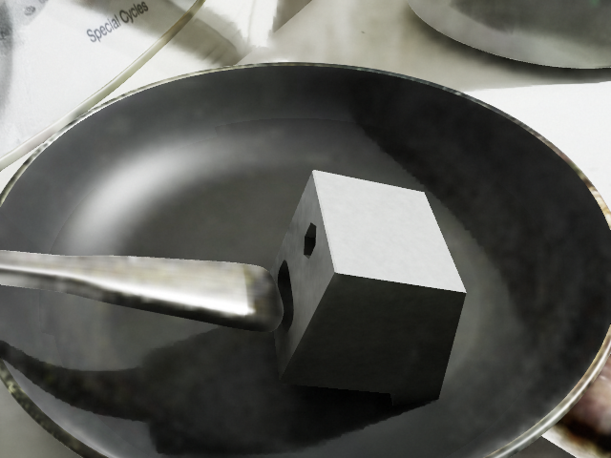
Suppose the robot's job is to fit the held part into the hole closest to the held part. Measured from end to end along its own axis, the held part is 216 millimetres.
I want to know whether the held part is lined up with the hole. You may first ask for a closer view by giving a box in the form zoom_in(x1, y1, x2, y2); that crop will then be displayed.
zoom_in(0, 78, 380, 458)
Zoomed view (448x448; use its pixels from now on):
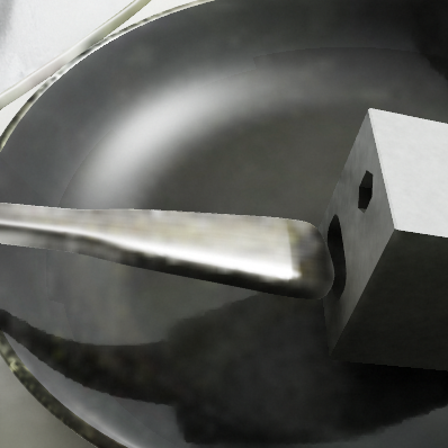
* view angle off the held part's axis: 64.1°
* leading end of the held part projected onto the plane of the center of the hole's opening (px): [333, 262]
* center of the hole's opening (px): [336, 256]

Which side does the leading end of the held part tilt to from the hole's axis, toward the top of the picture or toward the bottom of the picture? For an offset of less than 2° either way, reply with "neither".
neither

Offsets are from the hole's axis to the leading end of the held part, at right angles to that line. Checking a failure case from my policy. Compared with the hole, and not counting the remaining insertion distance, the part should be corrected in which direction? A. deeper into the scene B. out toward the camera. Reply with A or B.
B

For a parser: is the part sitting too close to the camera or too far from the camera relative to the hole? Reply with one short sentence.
It is too far from the camera.

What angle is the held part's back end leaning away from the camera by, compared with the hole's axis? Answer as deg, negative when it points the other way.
-9.4

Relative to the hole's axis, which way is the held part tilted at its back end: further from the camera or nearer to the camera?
nearer
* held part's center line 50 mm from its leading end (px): [128, 238]
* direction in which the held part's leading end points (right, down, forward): [0.88, 0.15, 0.46]
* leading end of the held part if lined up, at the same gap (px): [333, 255]

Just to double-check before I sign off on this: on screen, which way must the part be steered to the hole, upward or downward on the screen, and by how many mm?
Upward, 2 mm
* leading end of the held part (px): [330, 262]
